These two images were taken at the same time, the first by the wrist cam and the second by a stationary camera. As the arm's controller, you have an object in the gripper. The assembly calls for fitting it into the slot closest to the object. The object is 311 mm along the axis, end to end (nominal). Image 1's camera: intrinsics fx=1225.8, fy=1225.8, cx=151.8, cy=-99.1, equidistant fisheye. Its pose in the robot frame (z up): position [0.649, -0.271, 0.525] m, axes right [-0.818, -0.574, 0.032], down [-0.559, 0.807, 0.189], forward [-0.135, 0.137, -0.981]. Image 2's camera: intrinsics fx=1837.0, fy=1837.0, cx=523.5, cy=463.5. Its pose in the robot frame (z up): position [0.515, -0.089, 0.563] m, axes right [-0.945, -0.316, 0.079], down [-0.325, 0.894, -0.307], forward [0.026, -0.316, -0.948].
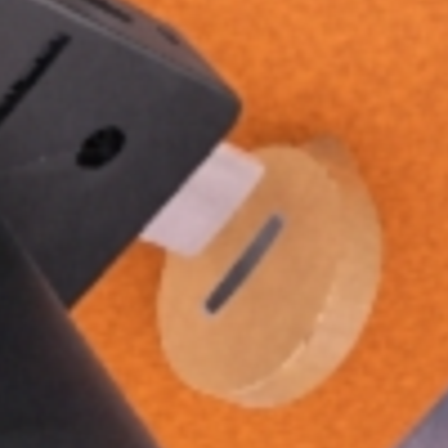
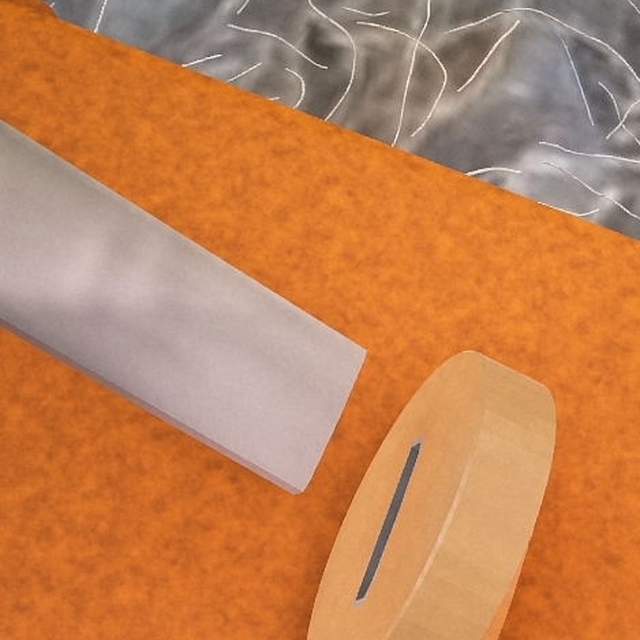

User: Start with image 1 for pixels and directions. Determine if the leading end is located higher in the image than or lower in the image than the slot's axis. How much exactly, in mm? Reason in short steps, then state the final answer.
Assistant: Leading end at (226, 210), slot at (243, 267)
Gap along the axis ≈ 15.5 mm
Pushed straight in, it lands at (272, 231)
Its miss has a component of 44.3 px toward the top of the picture
Scale that way ≈ 4.09 px/mm
Offset = 44.3 / 4.09 = 10.8 mm
Answer: higher, 10.8 mm
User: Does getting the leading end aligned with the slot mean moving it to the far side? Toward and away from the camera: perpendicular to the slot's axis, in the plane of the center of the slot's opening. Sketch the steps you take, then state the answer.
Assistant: Image 1: leading end at (226, 210), slot at (243, 267)
Image 2: leading end at (333, 421), slot at (390, 519)
Let g be the gap along the axis, d the offset away from image 1's camera, and s the offset downward in image 1
s ≈ -10.8 mm
In image 1 it looks 8.9 mm out along the axis: 0.78 g + 0.63 d + 0.01 s = 8.9
In image 2 it looks -11.3 mm across the axis (down is positive): 0.63 d + 0.77 s = -11.3
Solving: g = 15.4 mm, d = -4.7 mm
Answer: yes
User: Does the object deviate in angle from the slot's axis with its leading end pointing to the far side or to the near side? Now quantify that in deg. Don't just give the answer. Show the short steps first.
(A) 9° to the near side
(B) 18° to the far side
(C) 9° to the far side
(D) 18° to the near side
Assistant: Leading end at (226, 210)
10 mm back along its center line: (198, 198)
If it were straight, that would be at (194, 196)
The difference has a component of 4.1 px to the near side
At about 2.55 px/mm, that's 4.1 / 2.55 = 1.6 mm
Its tail end leans asin(1.6 / 10) = 9° that way, so its leading end points to the far side
Answer: C
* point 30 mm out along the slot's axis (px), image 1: (150, 228)
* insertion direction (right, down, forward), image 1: [0.76, 0.46, 0.46]
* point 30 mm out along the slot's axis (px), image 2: (231, 447)
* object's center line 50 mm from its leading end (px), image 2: (80, 265)
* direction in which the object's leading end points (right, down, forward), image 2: [0.77, 0.49, 0.41]
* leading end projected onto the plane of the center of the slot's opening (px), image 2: (412, 458)
